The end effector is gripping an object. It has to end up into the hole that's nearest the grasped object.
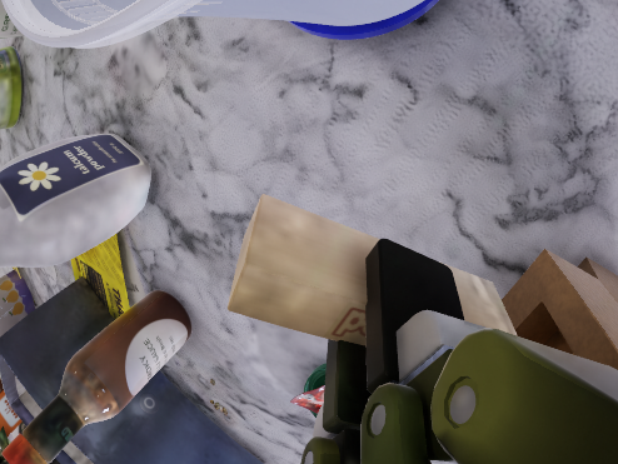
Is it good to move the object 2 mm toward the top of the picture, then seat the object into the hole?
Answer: Not yet. That move goes the wrong way. Tilt the object's back end 3° toward the top of the picture and 4° to the far side, pivoting on its leading end. Twist it 5° counterclockwise, as seen from its back end. Shift the object 2 mm toward the bottom of the picture. Then guide it straight in.

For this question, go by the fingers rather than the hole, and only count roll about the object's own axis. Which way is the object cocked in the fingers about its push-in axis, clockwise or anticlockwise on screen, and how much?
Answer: anticlockwise, 3°

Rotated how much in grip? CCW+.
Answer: +3°

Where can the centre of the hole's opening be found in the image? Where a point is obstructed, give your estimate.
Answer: (540, 347)

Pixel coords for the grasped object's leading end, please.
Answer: (491, 325)

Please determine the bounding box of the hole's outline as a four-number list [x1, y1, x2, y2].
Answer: [509, 300, 577, 396]

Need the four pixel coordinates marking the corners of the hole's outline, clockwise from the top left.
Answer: (541, 300), (577, 360), (537, 396), (509, 335)

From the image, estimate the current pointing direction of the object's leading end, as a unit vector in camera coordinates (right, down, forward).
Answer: [0.83, 0.34, 0.44]

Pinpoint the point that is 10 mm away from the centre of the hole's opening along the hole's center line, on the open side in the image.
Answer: (521, 341)

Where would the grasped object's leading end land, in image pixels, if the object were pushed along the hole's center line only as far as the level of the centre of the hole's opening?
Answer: (545, 343)

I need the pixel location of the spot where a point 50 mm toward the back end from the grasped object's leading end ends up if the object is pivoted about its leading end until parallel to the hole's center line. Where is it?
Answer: (340, 270)

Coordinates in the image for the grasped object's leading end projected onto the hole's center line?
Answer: (486, 329)
